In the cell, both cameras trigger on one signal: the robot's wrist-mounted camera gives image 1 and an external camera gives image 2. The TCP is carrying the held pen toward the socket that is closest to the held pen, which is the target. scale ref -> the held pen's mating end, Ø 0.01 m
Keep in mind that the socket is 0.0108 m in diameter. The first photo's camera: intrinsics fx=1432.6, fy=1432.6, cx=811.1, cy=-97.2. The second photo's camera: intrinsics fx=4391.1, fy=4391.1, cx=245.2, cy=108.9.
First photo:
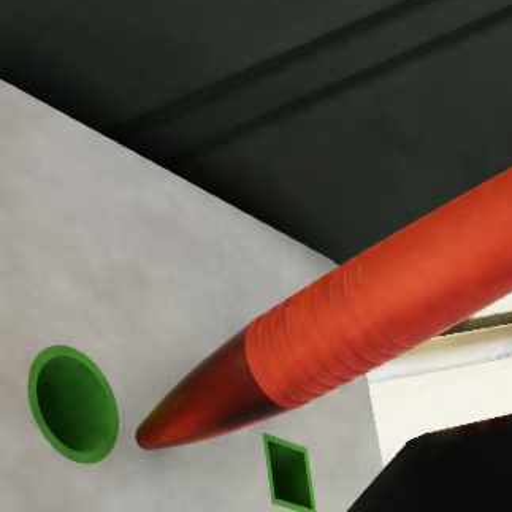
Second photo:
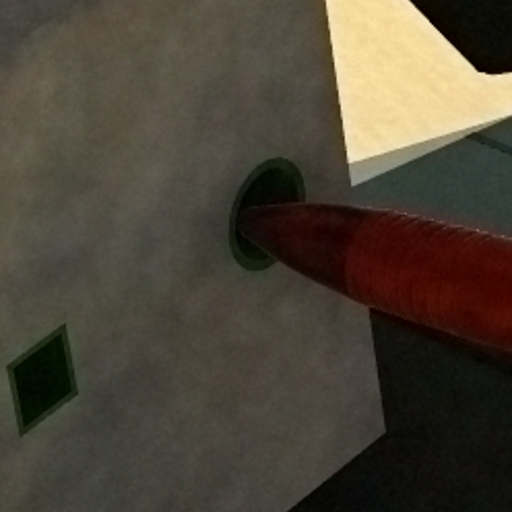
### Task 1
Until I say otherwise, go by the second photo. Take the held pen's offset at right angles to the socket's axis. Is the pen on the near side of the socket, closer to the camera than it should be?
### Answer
Yes
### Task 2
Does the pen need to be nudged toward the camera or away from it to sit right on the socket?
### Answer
Away from it
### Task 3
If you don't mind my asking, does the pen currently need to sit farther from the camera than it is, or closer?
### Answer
farther
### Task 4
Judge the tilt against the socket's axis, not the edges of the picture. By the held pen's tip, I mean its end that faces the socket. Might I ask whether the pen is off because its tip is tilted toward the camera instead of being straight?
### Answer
Yes
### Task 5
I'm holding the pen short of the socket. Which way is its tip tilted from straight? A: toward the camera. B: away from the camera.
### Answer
A
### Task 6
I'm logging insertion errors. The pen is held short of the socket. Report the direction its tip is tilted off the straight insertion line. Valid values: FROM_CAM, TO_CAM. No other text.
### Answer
TO_CAM
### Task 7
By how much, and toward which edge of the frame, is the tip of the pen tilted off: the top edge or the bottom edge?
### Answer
3° toward the bottom edge
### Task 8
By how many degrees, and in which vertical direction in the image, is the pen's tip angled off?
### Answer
3° down
